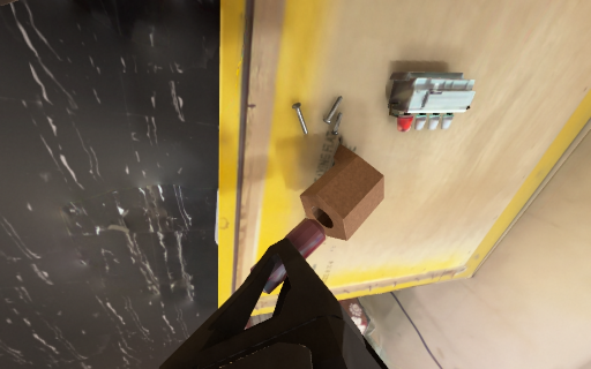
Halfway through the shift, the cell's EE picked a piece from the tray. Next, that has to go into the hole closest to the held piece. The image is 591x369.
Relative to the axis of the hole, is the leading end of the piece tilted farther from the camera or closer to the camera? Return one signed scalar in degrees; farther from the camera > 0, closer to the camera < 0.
-8

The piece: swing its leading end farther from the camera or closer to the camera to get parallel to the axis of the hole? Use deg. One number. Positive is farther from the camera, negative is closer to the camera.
8

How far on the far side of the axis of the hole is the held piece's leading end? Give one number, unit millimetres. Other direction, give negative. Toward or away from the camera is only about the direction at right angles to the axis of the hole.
-7.3

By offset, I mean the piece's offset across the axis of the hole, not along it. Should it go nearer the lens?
No

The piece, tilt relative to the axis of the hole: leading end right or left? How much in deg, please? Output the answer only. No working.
right, 2°

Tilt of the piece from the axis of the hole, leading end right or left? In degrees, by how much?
right, 2°

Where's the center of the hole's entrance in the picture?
[322, 217]

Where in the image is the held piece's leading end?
[318, 225]

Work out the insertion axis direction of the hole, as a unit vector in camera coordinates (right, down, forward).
[0.70, -0.58, 0.41]

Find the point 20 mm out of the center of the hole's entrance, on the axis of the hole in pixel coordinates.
[304, 235]

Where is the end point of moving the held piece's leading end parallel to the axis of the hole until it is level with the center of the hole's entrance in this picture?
[327, 217]
